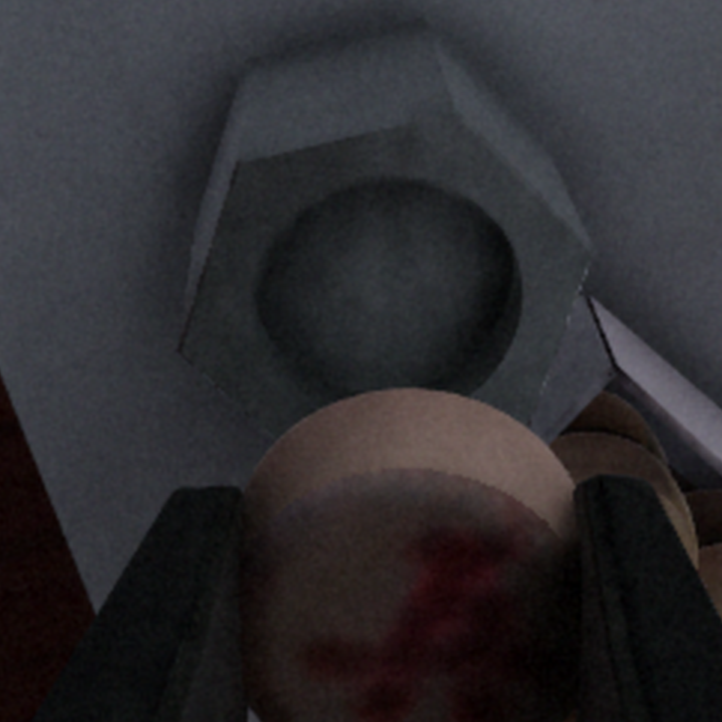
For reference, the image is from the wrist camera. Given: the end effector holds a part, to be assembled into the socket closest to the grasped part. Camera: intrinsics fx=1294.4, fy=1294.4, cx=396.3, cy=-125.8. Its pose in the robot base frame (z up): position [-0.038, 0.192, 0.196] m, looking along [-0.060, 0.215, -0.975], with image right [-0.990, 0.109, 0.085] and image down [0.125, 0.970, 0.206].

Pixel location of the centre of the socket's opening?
(387, 303)

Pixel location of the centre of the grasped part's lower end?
(411, 535)

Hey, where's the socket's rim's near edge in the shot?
(370, 178)

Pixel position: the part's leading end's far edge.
(432, 683)

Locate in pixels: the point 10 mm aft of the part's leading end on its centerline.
(409, 640)

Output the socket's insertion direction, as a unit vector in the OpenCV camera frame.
[-0.08, -0.21, 0.97]

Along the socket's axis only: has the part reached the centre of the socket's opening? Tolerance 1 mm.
no

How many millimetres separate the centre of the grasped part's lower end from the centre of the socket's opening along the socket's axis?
43.0 mm

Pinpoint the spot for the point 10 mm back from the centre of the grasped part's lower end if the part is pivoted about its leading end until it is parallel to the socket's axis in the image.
(425, 640)

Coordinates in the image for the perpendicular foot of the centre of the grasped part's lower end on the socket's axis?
(432, 604)

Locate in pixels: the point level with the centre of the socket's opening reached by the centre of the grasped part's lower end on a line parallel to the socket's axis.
(372, 251)

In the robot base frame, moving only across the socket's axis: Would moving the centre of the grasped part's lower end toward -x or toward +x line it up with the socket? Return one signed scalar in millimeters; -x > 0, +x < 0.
0.9

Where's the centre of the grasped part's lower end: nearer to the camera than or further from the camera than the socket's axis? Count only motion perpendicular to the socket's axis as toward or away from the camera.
nearer

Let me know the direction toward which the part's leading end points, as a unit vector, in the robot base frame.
[-0.11, 0.02, -0.99]

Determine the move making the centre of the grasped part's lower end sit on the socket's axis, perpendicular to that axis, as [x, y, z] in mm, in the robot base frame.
[-0.9, 6.3, 0.0]

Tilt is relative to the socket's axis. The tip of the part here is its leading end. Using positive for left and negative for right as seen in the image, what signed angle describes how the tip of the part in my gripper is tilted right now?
-6.3°
